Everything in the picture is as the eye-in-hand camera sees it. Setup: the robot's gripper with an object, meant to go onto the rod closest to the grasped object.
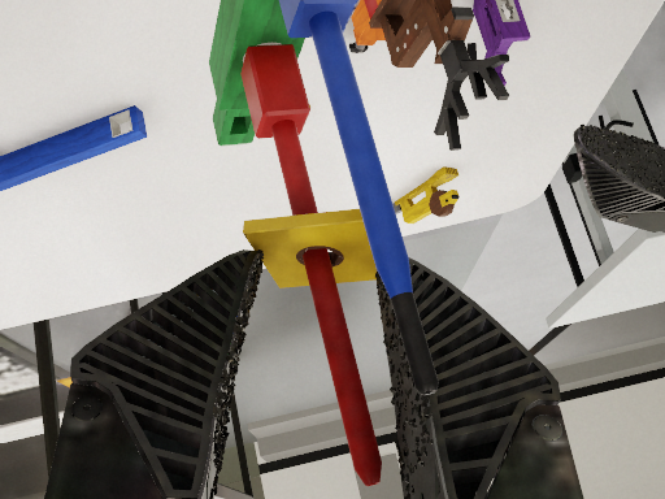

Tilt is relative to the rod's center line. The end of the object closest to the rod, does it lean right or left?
It leans right.
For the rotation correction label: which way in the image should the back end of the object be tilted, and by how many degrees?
Right, 14°
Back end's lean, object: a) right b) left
b
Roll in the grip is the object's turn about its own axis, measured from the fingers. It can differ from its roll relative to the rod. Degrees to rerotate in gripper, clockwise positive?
+19°
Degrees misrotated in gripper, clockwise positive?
-19°
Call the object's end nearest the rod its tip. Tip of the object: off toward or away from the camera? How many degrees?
Away, 11°
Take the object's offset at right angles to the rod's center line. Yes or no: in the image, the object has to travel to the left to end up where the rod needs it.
Yes
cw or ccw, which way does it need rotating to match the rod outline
cw
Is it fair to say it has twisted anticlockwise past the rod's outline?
Yes
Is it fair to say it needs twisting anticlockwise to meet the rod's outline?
No
